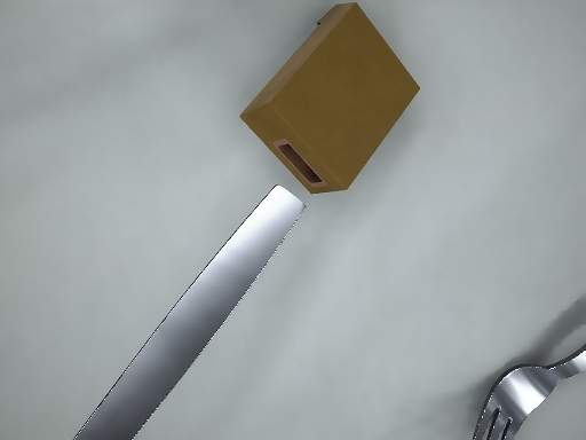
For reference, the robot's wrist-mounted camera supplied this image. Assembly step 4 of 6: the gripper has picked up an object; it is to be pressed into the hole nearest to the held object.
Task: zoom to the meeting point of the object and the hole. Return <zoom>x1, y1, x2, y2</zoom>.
<zoom>170, 90, 420, 340</zoom>
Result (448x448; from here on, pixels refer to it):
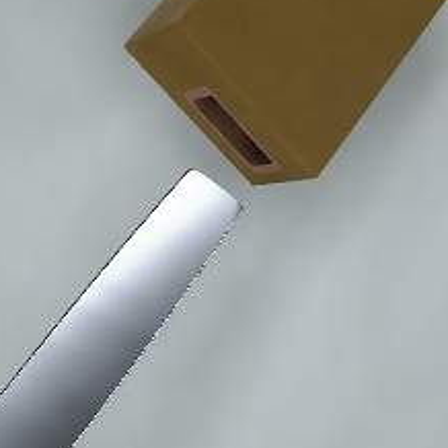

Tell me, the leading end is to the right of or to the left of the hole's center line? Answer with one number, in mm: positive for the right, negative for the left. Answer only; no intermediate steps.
3.5

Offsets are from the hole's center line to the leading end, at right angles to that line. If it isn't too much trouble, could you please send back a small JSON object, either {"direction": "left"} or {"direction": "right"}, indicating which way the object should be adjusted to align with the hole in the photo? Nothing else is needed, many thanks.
{"direction": "left"}

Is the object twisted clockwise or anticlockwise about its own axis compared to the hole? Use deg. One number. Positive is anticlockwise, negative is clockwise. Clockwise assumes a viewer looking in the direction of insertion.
23

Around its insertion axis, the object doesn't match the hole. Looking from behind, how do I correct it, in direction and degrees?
Clockwise by 23°

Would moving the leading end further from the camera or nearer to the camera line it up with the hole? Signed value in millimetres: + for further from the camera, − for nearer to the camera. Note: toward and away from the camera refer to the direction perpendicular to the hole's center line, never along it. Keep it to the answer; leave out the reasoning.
6.0

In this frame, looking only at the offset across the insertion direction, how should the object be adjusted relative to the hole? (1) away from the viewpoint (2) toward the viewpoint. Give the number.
1
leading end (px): (216, 189)
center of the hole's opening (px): (232, 132)
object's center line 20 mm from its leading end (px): (136, 293)
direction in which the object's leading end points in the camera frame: [0.56, -0.74, 0.37]
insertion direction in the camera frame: [0.56, -0.75, 0.36]

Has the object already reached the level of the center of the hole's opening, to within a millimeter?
no
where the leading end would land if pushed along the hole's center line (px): (260, 132)
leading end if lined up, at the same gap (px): (188, 187)
